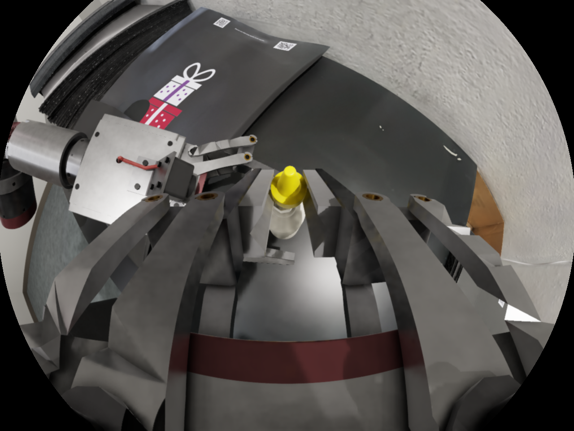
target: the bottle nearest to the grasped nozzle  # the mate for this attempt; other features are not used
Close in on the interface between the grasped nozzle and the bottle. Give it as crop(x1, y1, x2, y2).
crop(220, 130, 320, 230)
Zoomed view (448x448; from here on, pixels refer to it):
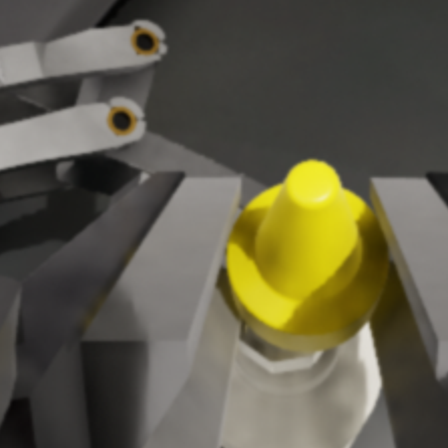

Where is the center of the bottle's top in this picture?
(284, 309)

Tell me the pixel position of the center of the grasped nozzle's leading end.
(306, 280)

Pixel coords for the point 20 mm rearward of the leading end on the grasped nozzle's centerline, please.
(309, 230)

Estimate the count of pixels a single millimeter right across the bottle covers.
7.0

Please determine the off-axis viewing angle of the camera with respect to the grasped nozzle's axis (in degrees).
16

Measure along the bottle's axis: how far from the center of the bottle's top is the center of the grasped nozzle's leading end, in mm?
Hard to tell from nearly end-on: probably 2 to 16 mm. A look from the side would settle it.

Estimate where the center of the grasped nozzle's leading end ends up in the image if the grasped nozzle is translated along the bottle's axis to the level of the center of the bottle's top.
(304, 297)

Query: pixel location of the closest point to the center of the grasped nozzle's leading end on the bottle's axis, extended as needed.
(283, 293)

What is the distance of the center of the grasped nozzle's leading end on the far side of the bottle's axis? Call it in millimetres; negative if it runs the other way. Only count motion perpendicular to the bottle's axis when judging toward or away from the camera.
1.9

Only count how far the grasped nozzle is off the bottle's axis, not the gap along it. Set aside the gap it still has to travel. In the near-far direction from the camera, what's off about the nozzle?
It's too far from the camera.

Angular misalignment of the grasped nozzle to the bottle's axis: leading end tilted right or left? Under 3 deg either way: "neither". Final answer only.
neither

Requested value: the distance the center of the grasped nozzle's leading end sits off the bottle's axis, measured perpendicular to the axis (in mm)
3.5
